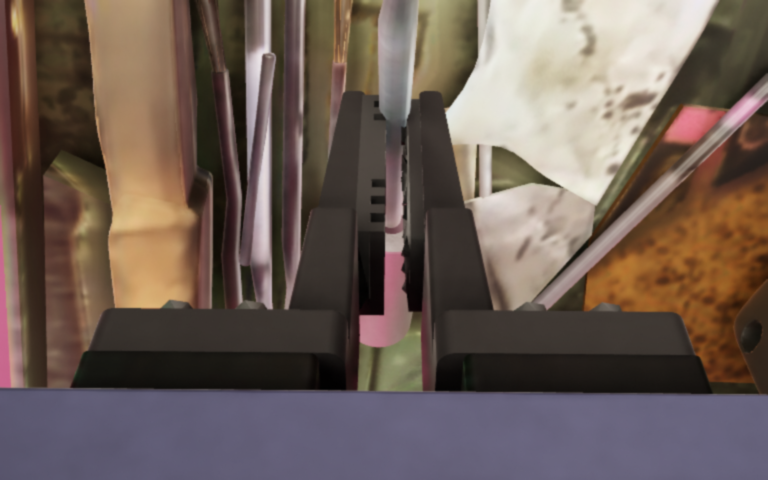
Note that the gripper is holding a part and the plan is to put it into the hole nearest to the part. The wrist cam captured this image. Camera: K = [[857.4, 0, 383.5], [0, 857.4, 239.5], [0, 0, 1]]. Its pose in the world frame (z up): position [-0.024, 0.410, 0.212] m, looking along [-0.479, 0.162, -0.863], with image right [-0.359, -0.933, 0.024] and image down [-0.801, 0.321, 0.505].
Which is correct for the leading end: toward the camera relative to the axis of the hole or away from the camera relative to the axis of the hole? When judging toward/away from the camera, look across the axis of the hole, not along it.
Toward
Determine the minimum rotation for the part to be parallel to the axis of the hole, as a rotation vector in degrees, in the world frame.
[11, 19, -4]
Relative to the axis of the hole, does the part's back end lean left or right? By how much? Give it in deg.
Left, 2.1 degrees
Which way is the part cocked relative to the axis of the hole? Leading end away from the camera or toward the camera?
Away
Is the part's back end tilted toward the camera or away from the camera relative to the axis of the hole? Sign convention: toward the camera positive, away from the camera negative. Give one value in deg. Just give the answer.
22.6
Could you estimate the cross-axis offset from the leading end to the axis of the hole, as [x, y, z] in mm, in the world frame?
[0.2, -0.4, -0.9]
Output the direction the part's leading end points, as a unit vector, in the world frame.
[-0.68, 0.24, -0.69]
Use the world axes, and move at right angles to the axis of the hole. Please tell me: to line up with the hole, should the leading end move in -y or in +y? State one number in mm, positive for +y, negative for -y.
0
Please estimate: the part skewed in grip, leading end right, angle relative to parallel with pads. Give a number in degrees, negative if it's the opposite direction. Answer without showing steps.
0.0
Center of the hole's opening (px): x=390, y=222
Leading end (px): x=390, y=218
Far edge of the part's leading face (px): x=392, y=208
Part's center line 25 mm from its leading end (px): x=391, y=181
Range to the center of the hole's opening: 20.1 cm
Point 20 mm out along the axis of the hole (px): x=399, y=163
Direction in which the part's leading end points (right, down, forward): [0.00, 0.28, 0.96]
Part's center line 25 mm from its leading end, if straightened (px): x=401, y=141
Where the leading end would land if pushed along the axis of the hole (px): x=389, y=225
